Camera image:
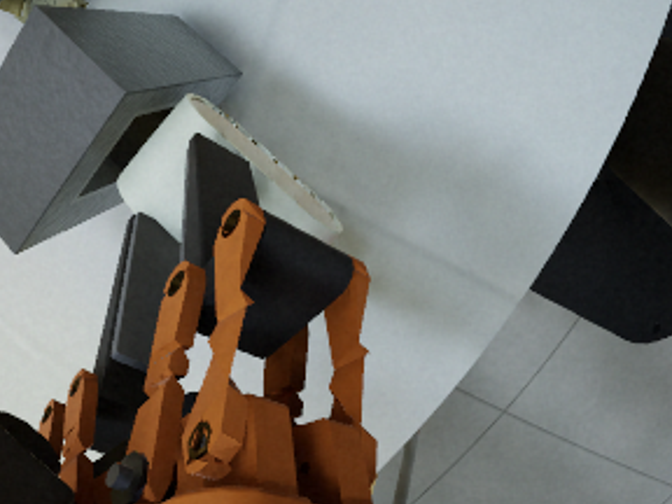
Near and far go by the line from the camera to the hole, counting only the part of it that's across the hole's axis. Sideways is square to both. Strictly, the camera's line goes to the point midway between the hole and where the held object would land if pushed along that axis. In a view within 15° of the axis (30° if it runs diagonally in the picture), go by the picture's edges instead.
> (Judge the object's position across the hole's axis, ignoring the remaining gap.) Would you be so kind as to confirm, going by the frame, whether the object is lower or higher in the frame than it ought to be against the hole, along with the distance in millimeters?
Higher, 11.0 mm

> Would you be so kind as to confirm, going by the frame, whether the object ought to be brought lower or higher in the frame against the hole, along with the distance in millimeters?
Lower, 11.0 mm
